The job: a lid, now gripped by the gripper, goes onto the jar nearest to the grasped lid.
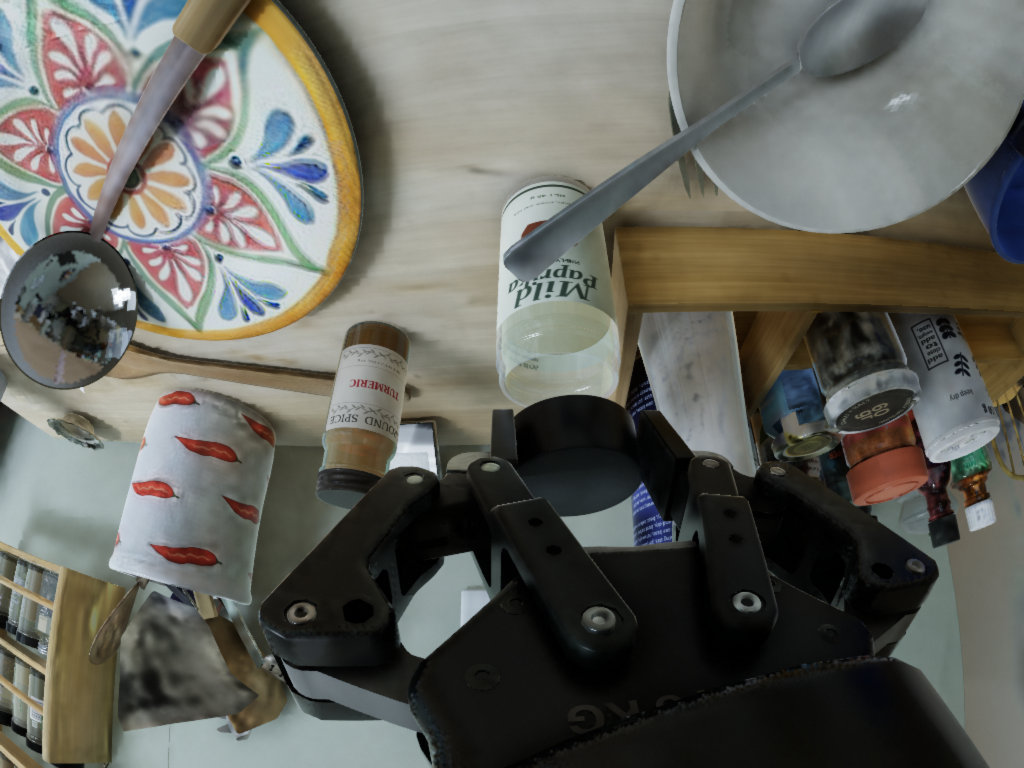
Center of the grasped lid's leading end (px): (569, 437)
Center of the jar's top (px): (559, 385)
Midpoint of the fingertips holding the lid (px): (574, 432)
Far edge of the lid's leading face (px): (570, 471)
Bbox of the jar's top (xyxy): [499, 351, 619, 412]
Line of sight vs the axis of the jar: 60°
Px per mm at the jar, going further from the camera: 1.4
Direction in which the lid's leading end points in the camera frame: [-0.02, -0.74, 0.67]
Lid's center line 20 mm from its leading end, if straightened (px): (571, 488)
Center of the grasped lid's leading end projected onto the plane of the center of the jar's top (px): (567, 400)
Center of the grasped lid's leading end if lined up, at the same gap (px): (560, 424)

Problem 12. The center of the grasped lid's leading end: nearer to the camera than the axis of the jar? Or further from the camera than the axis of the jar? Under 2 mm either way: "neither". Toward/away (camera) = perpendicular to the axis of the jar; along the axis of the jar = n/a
Further

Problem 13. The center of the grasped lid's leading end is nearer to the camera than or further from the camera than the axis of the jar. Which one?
Further

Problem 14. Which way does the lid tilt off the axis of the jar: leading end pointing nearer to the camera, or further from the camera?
Further

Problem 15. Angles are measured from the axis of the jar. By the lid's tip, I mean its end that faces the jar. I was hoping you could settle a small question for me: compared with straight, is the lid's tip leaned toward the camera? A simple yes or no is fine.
No

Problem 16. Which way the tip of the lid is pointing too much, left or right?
It points too much to the left.

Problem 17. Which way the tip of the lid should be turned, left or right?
It should be turned to the right.
